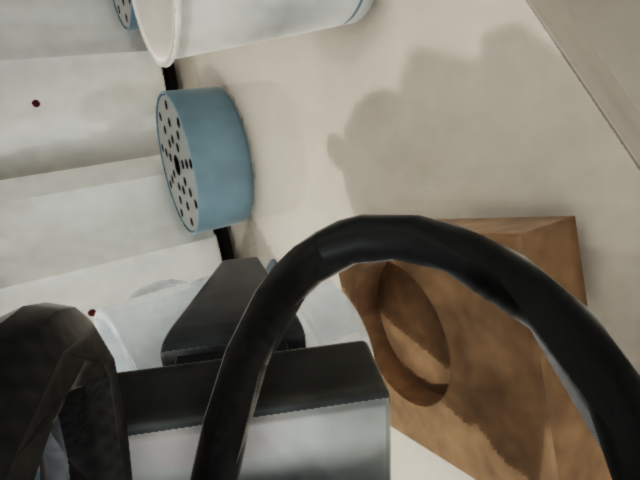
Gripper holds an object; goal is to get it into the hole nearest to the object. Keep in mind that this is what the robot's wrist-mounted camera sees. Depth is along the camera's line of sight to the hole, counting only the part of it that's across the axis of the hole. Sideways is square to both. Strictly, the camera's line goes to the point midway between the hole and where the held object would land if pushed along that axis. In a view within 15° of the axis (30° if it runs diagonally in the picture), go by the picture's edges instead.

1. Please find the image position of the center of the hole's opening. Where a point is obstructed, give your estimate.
(397, 333)

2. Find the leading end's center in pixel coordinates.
(330, 338)

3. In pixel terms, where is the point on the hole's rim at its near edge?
(439, 318)

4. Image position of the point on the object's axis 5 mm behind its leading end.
(319, 343)

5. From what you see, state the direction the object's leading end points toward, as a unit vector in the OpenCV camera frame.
[0.80, -0.26, 0.53]

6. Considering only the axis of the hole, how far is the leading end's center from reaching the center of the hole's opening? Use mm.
32.8 mm

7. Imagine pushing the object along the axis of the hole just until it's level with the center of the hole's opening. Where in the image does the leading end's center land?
(400, 312)

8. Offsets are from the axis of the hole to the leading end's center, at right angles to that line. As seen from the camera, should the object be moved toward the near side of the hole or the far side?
far

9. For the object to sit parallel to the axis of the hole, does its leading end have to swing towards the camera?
Yes

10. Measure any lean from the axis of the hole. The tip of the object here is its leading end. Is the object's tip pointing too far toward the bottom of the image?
No
